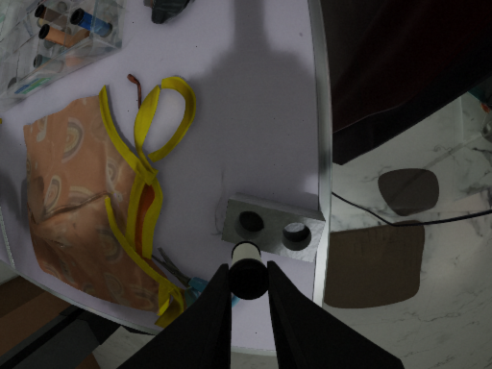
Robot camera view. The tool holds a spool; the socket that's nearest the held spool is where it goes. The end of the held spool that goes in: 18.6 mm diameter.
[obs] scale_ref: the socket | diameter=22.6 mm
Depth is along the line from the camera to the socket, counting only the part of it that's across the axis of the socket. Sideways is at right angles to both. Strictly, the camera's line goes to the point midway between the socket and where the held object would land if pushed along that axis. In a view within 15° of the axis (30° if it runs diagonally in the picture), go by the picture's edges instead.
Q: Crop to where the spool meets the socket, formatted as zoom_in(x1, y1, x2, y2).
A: zoom_in(160, 180, 330, 350)
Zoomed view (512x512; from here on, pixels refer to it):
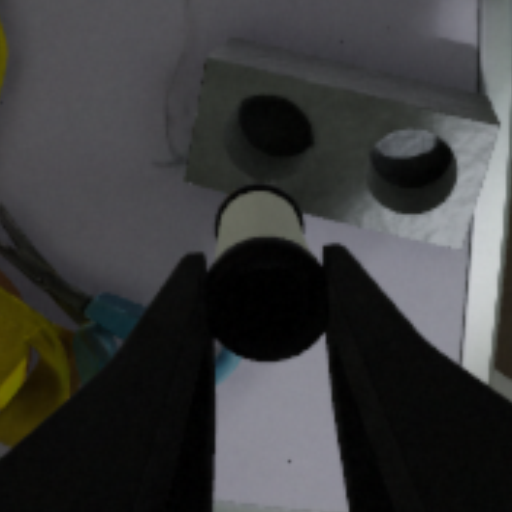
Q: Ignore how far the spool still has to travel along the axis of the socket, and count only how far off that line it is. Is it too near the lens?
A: No
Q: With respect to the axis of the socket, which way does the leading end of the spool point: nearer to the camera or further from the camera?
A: Further
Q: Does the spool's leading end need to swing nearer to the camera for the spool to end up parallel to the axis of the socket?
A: Yes
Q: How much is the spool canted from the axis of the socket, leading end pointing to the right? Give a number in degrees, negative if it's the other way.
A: -4
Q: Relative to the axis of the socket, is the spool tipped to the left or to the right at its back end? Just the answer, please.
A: Right
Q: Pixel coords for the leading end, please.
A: (259, 224)
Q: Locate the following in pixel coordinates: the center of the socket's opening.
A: (267, 138)
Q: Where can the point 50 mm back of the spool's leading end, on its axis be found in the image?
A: (257, 295)
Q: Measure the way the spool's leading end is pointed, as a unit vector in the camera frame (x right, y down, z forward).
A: [0.01, 0.07, 1.00]
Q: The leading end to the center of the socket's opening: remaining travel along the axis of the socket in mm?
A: 27.7 mm
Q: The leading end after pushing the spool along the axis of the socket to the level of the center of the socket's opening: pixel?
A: (281, 178)
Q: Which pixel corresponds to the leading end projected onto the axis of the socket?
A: (243, 178)
